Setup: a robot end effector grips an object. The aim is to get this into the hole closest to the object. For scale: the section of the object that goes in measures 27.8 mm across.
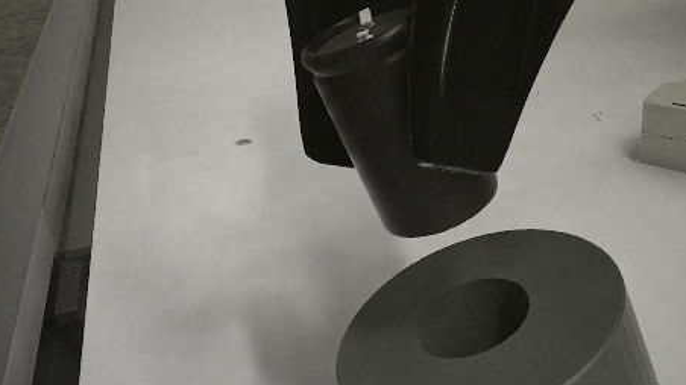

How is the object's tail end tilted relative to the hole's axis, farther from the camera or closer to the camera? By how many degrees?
0°
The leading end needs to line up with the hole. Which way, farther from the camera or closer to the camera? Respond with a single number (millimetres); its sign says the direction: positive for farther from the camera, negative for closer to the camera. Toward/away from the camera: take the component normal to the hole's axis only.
-2.1
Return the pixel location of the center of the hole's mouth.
(471, 316)
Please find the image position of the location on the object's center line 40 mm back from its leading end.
(371, 43)
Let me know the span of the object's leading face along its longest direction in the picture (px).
123 px
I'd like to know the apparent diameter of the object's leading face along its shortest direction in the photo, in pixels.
56 px
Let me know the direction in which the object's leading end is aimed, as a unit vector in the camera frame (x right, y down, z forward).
[0.40, 0.82, 0.41]
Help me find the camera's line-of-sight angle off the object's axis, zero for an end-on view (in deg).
63°
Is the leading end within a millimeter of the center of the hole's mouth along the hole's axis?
no
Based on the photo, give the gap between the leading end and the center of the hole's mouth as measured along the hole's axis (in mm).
29.6 mm
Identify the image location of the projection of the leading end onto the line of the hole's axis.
(425, 215)
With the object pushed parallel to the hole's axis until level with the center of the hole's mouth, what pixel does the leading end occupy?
(484, 304)
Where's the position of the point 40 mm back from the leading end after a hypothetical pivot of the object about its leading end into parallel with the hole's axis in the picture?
(370, 43)
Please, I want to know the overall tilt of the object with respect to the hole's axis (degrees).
0°
